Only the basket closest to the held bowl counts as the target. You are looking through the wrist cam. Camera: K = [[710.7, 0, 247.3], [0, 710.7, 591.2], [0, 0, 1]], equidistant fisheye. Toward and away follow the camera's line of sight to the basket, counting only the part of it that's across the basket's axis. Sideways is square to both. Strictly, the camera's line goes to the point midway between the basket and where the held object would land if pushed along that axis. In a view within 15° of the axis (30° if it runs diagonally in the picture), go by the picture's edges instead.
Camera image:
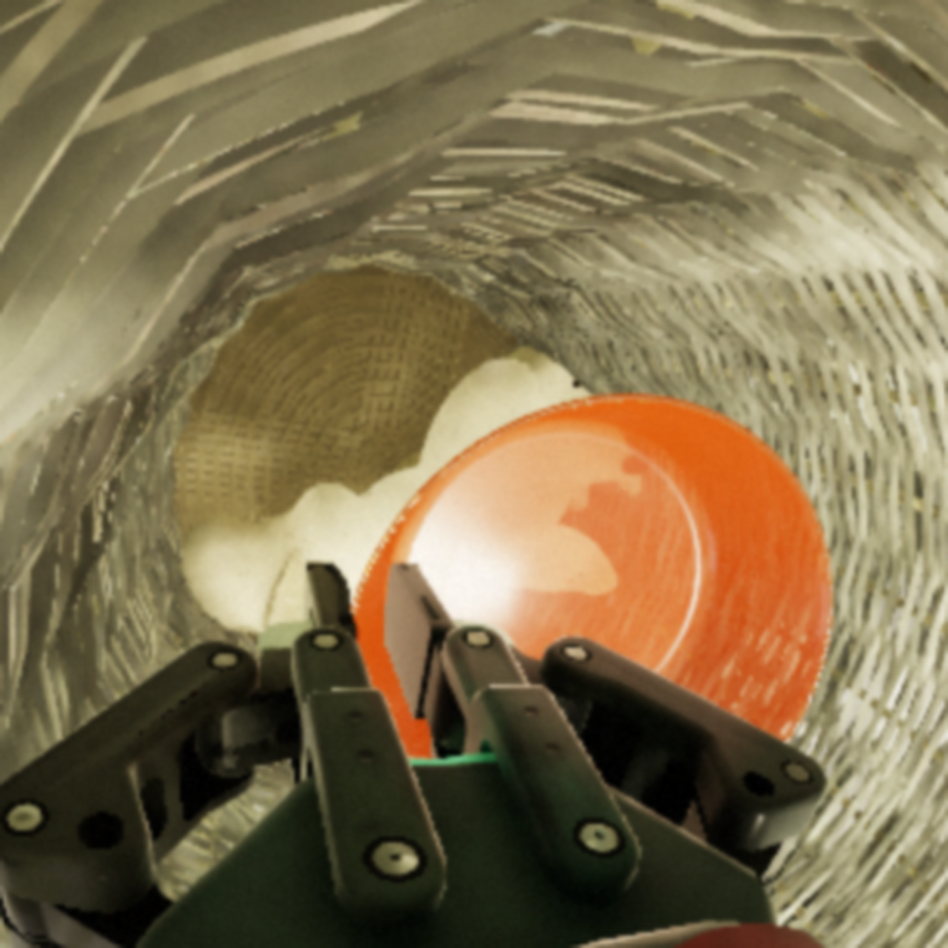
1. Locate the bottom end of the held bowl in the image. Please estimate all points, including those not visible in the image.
[556, 591]

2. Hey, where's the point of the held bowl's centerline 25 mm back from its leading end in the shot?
[583, 631]

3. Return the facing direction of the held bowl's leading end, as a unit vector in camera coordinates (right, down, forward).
[0.13, -0.38, 0.92]

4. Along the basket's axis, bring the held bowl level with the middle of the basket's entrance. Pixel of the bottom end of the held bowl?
[547, 578]

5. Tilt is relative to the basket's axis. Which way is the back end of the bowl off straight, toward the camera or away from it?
Toward the camera, by 6°.

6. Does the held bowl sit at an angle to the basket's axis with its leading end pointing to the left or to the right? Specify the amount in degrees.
Right, 1°
